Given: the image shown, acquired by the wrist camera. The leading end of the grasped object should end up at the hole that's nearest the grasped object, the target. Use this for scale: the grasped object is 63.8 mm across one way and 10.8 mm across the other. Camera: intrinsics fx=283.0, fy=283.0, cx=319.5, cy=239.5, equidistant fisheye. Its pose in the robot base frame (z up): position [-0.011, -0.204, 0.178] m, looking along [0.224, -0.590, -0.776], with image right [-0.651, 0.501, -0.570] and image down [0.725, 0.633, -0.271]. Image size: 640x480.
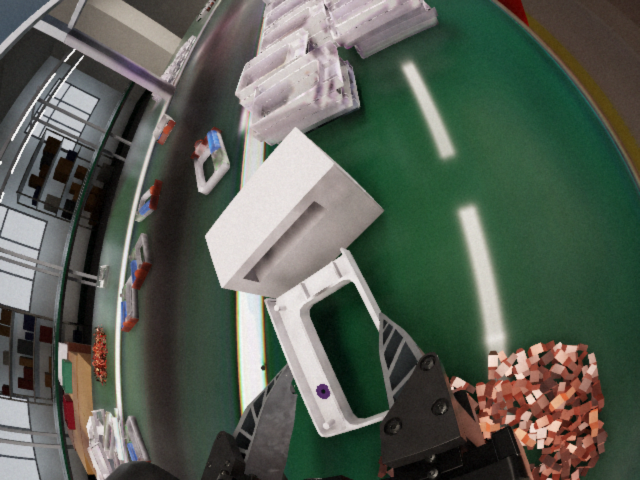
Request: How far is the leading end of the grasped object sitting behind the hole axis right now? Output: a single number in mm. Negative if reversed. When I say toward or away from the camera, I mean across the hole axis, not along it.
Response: 13.2

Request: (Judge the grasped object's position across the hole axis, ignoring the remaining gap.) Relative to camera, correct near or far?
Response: Near

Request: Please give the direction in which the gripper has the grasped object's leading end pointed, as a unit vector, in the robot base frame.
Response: [-0.23, -0.97, 0.09]

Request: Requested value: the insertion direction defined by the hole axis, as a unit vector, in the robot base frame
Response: [-0.05, -1.00, 0.00]

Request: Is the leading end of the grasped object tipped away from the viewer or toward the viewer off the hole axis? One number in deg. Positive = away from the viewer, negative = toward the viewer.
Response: -9.4

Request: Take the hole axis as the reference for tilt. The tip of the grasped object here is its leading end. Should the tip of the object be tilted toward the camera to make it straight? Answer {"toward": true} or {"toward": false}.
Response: {"toward": false}

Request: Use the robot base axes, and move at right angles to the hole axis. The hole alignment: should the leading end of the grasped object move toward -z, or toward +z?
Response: +z

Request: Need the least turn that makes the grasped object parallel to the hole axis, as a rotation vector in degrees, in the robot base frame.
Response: [5, 0, 10]

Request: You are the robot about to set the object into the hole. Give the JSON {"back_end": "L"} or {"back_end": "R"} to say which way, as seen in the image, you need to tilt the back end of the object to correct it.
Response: {"back_end": "R"}

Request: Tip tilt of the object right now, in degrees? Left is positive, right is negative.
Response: -6.8°

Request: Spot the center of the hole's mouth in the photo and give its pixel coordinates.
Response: (284, 245)

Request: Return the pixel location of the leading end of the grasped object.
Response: (304, 277)

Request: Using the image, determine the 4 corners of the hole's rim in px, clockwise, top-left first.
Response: (314, 200), (329, 210), (259, 282), (242, 278)

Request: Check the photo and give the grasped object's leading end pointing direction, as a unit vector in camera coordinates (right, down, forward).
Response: [-0.39, -0.81, 0.45]

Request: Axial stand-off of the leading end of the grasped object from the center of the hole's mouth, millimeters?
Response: 19.2 mm

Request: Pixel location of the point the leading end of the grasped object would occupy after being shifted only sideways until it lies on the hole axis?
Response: (297, 268)

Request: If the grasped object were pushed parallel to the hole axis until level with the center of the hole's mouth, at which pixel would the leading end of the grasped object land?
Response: (292, 255)

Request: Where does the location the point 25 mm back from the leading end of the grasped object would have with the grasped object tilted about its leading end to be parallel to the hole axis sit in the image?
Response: (323, 308)

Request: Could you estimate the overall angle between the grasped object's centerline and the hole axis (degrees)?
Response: 11.6
